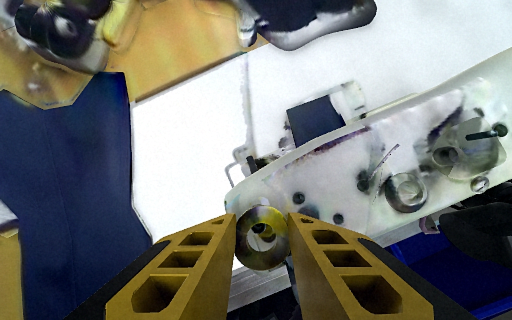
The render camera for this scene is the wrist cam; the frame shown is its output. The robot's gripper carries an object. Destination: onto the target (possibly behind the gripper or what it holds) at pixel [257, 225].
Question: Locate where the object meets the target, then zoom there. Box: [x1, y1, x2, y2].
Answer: [220, 170, 320, 270]
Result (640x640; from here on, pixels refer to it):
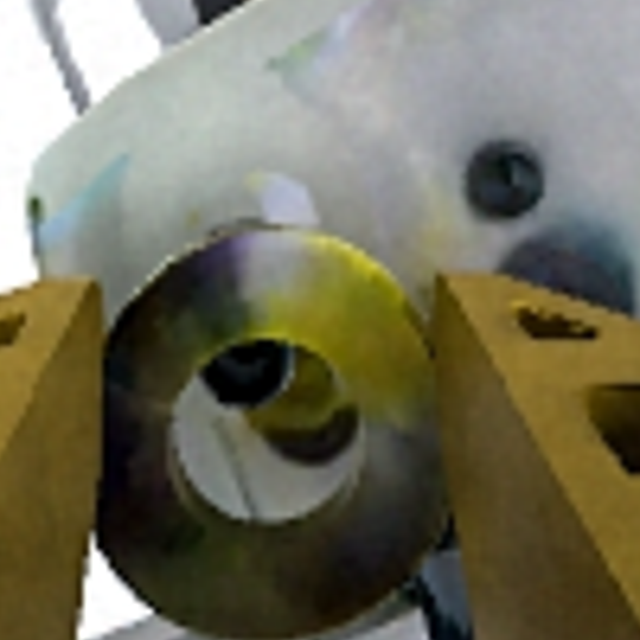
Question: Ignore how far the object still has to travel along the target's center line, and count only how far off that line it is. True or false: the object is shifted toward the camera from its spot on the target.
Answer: False
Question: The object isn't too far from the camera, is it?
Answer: Yes, it is.
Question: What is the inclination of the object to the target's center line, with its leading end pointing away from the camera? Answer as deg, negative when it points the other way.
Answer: 1.6
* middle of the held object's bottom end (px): x=262, y=418
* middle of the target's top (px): x=242, y=357
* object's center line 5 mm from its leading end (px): x=262, y=439
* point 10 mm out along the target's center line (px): x=239, y=393
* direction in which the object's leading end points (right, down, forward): [0.04, 0.11, 0.99]
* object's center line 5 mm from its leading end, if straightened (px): x=262, y=441
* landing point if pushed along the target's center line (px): x=263, y=382
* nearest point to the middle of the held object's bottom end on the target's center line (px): x=239, y=390
